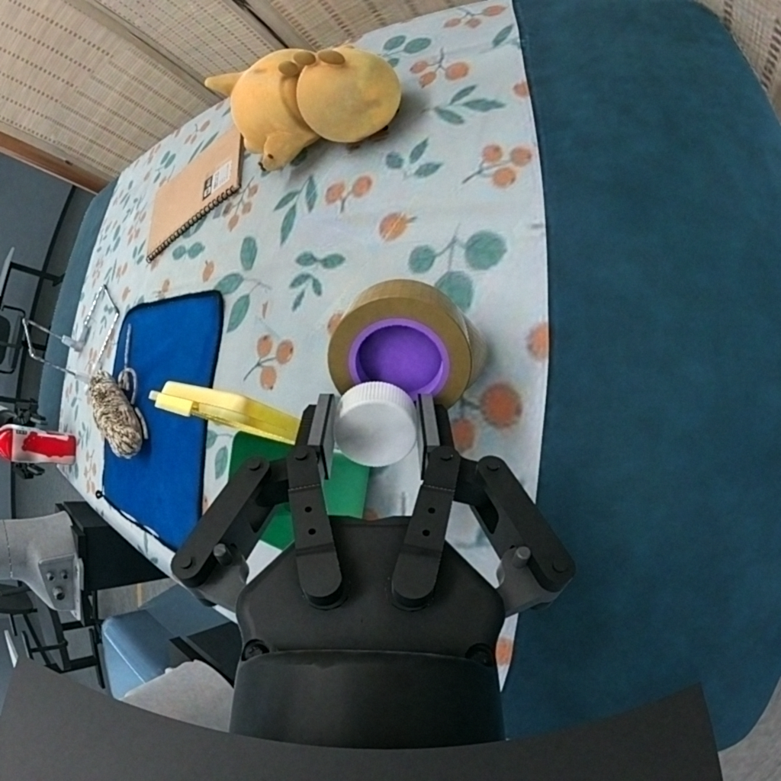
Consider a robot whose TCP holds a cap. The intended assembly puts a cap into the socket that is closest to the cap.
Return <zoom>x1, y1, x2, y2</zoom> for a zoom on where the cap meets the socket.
<zoom>260, 270, 550, 560</zoom>
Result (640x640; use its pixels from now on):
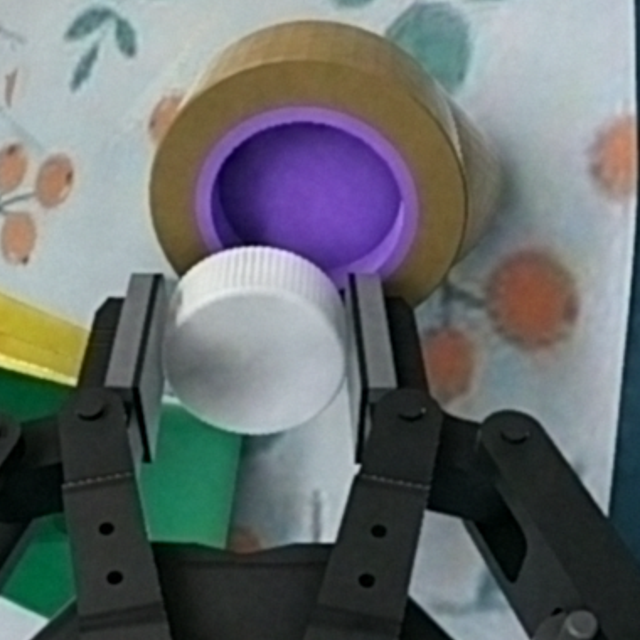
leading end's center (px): (256, 322)
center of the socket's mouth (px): (305, 211)
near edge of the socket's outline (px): (325, 123)
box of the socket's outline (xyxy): [210, 121, 403, 293]
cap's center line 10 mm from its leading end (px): (255, 349)
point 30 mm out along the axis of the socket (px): (292, 287)
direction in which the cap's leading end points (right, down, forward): [0.00, -0.53, 0.85]
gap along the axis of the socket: 2.5 mm
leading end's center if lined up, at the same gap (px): (304, 217)

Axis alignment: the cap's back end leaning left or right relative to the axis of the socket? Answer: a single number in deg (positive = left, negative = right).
-6.0

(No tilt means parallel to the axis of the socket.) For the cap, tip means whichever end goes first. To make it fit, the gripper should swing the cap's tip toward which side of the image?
Right

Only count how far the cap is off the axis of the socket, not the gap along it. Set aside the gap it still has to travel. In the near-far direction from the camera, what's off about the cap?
It's too far from the camera.

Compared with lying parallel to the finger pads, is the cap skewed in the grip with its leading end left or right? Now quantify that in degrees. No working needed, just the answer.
0.1° right

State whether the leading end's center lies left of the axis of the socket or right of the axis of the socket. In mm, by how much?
5.6 mm left

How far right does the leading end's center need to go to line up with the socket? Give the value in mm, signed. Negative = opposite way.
5.6
